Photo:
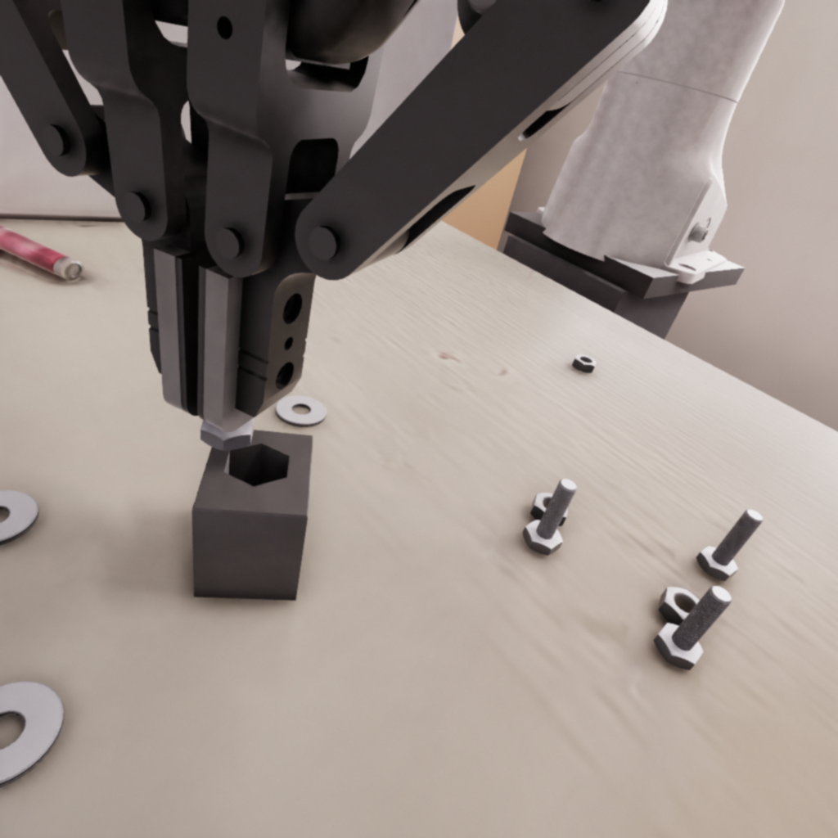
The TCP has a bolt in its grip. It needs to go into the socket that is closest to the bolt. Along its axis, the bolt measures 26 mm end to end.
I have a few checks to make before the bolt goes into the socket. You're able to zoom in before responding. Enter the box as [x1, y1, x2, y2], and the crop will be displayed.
[70, 320, 320, 570]
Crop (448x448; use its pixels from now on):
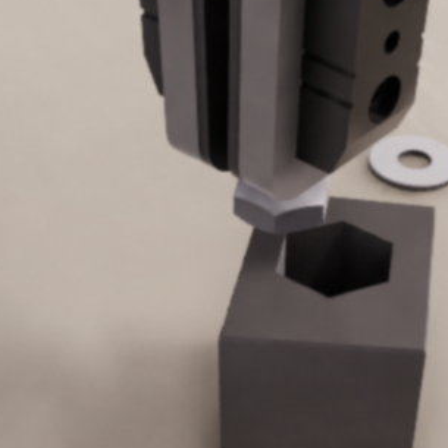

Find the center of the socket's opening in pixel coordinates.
(336, 257)

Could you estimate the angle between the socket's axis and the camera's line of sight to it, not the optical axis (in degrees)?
49

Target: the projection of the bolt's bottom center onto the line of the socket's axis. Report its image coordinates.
(339, 216)

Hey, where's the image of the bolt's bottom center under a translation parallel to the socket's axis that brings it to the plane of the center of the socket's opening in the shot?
(281, 247)

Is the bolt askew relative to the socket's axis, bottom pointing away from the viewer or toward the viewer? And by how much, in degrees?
1° away

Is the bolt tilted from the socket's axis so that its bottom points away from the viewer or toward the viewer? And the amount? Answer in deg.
1° away

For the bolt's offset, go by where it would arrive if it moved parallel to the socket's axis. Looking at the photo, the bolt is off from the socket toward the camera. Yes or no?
No

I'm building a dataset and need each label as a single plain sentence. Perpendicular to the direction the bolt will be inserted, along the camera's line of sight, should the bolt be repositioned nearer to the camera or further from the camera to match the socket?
It should be repositioned nearer to the camera.

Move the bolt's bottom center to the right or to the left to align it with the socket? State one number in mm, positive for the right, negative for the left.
7.5

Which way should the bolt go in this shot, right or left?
It should go right.
